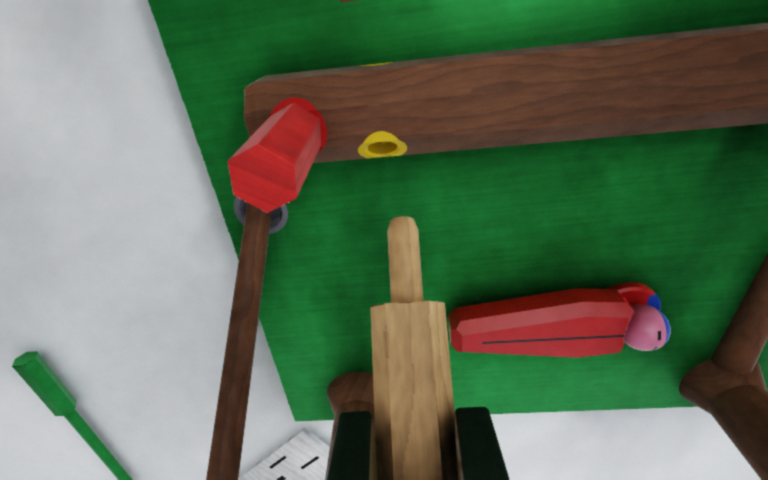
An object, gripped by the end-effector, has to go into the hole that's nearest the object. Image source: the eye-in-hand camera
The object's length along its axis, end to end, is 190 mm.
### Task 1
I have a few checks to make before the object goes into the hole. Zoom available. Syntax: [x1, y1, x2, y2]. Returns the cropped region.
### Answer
[230, 40, 560, 370]
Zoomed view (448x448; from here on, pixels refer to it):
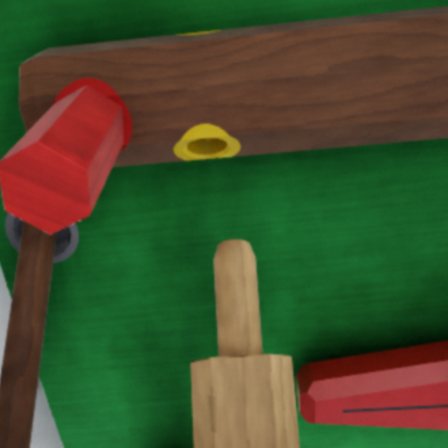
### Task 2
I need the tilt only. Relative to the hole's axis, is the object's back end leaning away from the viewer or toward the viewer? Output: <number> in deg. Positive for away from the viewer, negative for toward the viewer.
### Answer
-4
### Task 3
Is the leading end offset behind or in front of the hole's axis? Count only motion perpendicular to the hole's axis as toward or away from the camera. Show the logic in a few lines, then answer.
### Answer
Leading end at (233, 243), hole at (207, 148)
Gap along the axis ≈ 21.9 mm
Pushed straight in, it lands at (227, 138)
Its miss has a component of 9.2 px toward the viewer
Scale that way ≈ 2.15 px/mm
Offset = 9.2 / 2.15 = 4.3 mm
So: in front
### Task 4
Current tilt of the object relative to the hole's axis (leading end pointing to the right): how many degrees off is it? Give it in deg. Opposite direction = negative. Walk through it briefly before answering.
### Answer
Leading end at (233, 243)
30 mm back along its center line: (243, 404)
If it were straight, that would be at (243, 404)
The difference has a component of 0.1 px to the left
At about 5.61 px/mm, that's 0.1 / 5.61 = 0.0 mm
Its back end leans asin(0.0 / 30) = 0° that way
So: 0
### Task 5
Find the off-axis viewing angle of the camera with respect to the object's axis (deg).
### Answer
72 deg
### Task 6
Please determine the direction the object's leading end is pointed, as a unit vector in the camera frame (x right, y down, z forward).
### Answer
[-0.05, -0.96, 0.27]
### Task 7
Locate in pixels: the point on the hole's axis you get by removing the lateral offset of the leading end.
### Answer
(212, 250)
